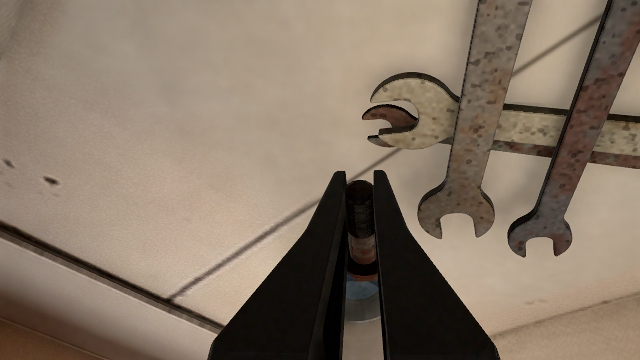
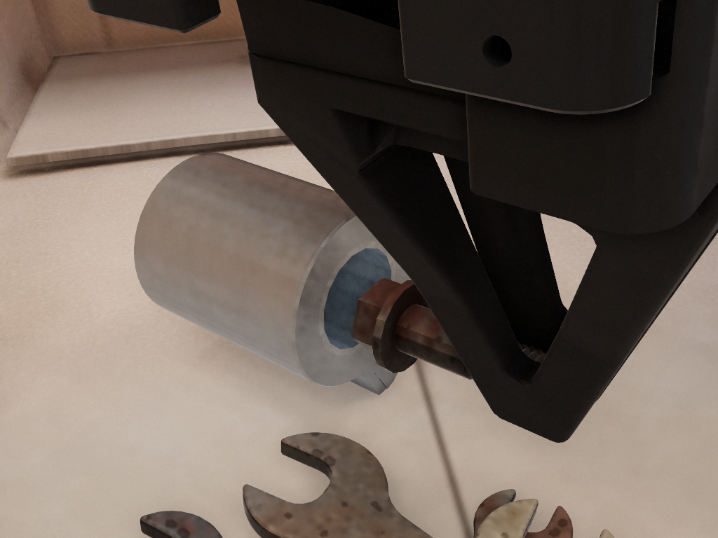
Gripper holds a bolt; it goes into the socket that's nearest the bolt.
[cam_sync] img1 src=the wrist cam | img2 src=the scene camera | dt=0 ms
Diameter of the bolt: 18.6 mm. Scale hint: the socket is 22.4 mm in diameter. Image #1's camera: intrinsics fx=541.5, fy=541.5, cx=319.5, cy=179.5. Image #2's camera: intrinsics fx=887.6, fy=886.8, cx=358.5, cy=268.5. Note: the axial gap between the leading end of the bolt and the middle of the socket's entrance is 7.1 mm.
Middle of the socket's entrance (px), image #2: (359, 298)
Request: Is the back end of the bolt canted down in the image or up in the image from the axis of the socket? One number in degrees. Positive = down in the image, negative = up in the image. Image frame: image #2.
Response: -1.5
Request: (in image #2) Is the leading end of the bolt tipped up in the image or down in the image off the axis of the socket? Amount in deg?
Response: 1.5 degrees down
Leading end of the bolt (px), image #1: (365, 265)
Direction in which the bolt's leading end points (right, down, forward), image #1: [0.11, 0.64, 0.76]
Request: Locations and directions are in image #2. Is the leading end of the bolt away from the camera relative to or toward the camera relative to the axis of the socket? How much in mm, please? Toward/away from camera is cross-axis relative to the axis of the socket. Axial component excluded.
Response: 3.6 mm toward
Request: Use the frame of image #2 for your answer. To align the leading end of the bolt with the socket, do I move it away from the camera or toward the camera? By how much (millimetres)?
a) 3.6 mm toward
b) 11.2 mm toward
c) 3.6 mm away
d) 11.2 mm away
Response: c
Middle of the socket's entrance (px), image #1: (355, 272)
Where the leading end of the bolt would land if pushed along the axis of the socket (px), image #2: (347, 303)
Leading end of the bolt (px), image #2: (373, 314)
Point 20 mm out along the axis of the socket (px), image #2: (436, 331)
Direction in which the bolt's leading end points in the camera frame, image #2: [-0.78, -0.28, 0.56]
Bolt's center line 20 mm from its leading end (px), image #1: (362, 234)
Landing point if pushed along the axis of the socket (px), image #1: (365, 275)
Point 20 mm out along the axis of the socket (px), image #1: (353, 241)
